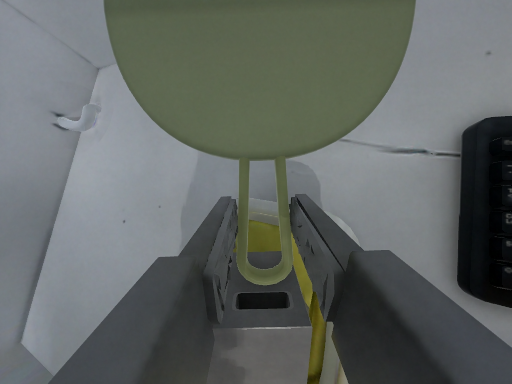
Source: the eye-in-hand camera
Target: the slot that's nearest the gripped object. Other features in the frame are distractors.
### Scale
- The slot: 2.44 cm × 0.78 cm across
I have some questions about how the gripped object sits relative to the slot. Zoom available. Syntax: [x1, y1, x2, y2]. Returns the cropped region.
[110, 60, 400, 350]
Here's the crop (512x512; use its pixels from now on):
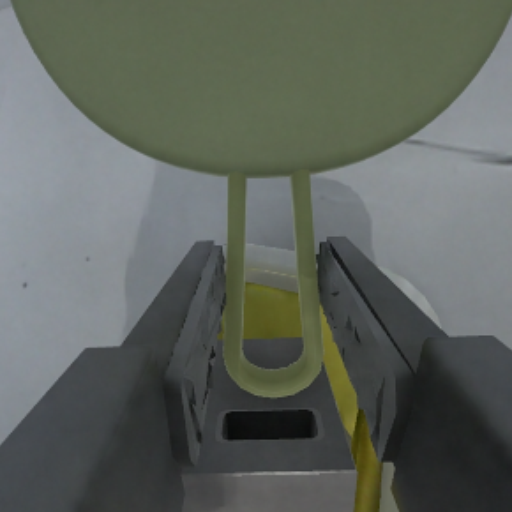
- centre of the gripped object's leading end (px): (274, 391)
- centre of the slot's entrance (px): (269, 424)
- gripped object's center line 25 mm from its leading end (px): (271, 291)
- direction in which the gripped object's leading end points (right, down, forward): [0.03, 1.00, 0.06]
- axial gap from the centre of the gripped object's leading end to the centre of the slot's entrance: 11.6 mm
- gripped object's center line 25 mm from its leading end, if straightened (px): (272, 301)
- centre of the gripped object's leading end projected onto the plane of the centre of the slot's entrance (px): (275, 426)
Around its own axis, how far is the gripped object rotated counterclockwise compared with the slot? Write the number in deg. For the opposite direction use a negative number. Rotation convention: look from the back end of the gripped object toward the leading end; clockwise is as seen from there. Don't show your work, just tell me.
0
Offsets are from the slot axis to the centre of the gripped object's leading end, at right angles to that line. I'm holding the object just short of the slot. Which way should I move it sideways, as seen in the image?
Left.
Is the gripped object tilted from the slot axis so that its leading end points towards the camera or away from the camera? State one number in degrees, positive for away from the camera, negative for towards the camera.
-14
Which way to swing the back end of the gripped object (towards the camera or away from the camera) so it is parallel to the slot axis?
towards
